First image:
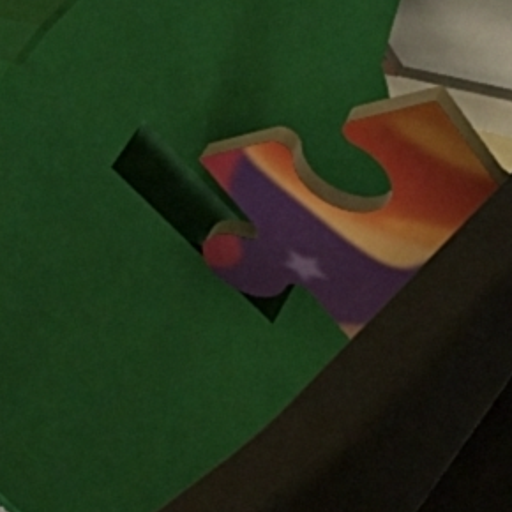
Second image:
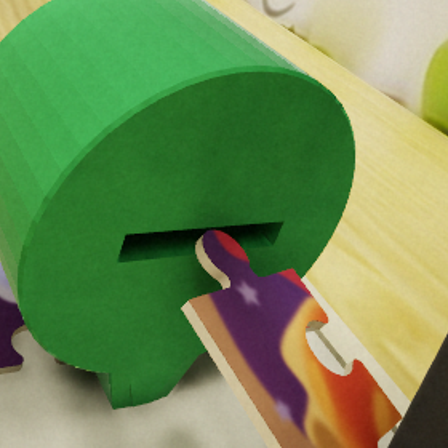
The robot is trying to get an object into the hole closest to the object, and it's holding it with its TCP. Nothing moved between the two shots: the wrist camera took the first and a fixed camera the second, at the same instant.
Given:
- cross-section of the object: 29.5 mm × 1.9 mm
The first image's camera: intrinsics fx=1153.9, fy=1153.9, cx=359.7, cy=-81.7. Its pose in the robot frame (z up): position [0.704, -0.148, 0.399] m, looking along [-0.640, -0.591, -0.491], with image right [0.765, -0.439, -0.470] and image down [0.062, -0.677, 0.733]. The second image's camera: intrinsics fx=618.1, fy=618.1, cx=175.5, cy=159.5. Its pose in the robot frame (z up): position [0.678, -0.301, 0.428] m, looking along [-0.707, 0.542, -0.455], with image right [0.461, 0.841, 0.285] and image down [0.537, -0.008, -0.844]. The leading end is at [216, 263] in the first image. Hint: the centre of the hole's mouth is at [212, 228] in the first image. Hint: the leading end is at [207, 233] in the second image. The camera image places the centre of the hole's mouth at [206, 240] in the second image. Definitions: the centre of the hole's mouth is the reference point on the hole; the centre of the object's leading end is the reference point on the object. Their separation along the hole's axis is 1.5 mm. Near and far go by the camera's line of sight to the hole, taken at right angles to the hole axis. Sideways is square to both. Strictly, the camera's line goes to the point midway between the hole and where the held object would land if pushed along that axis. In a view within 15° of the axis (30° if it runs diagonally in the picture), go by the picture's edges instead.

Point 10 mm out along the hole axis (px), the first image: [278, 251]
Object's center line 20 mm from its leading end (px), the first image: [356, 240]
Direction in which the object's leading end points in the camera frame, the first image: [-0.76, 0.29, 0.58]
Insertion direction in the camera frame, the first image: [-0.77, -0.06, 0.64]
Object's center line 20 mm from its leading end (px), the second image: [277, 336]
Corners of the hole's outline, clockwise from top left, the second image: [125, 234], [284, 221], [273, 245], [116, 263]
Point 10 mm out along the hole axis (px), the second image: [237, 279]
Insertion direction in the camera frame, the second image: [-0.46, -0.54, 0.71]
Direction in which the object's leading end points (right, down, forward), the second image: [-0.52, -0.74, 0.42]
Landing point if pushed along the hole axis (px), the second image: [202, 228]
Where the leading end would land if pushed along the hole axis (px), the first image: [207, 260]
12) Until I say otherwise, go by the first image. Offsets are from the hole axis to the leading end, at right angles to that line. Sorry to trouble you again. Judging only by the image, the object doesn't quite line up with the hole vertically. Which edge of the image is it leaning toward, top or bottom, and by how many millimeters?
Bottom, 3 mm
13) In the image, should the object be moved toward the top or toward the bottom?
Top
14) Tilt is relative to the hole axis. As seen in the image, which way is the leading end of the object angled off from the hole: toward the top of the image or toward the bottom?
bottom
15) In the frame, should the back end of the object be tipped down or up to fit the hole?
down
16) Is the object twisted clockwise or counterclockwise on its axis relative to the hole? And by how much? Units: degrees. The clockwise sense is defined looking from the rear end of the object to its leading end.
11 degrees clockwise
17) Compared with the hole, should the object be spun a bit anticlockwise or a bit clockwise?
anticlockwise
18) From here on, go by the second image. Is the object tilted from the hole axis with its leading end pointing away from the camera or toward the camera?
Toward
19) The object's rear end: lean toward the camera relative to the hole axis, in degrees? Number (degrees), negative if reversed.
-20
